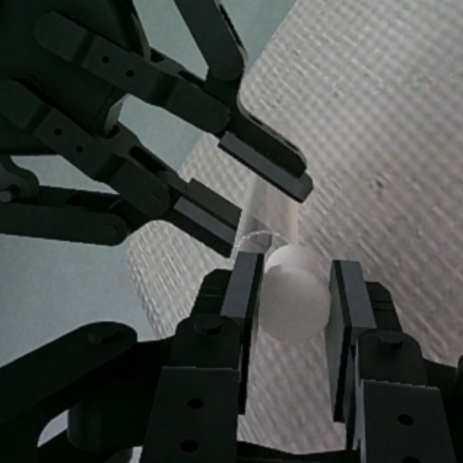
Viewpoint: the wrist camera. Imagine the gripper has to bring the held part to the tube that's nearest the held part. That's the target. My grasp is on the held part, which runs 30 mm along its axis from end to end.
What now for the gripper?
Swing the held part's back end 5.5 degrees away from the camera, pivoting on its leading end. Move the held part 0.8 cm left and 0.1 cm towards the camera. Then guide it straight in.
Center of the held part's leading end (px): [293, 270]
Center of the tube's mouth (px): [264, 263]
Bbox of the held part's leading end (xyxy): [265, 243, 321, 298]
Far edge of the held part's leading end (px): [291, 298]
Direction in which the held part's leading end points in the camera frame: [-0.02, -0.10, 0.99]
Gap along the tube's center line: 0.1 cm
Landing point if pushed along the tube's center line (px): [293, 269]
